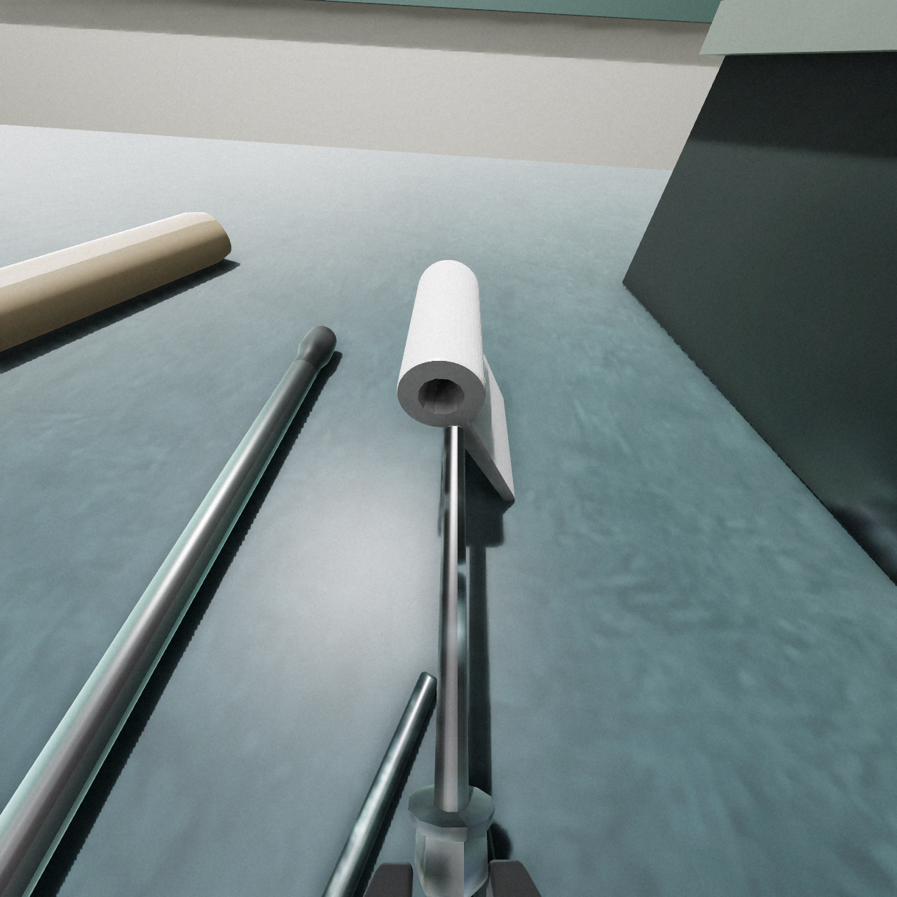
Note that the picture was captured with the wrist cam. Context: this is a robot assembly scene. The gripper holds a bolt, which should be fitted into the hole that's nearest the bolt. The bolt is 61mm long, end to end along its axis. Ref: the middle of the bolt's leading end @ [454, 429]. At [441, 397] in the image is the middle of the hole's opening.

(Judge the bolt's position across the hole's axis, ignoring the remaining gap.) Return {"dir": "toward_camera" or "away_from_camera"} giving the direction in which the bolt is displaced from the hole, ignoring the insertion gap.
{"dir": "away_from_camera"}

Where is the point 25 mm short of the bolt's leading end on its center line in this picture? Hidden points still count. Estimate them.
[453, 554]

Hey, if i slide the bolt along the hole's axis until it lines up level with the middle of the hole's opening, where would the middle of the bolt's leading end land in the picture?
[454, 415]

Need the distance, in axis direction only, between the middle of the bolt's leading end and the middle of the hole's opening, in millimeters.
4.2 mm

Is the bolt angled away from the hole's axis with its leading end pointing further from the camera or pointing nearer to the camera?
Nearer

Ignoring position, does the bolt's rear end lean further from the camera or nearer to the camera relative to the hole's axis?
Further

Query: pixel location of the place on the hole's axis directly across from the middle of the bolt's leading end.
[440, 411]

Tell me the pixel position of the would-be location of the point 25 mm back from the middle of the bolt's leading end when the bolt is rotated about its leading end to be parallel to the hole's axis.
[450, 546]

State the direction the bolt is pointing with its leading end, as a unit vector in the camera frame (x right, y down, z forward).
[0.02, -0.87, 0.48]

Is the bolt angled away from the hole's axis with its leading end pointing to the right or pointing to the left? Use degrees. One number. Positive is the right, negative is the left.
-1
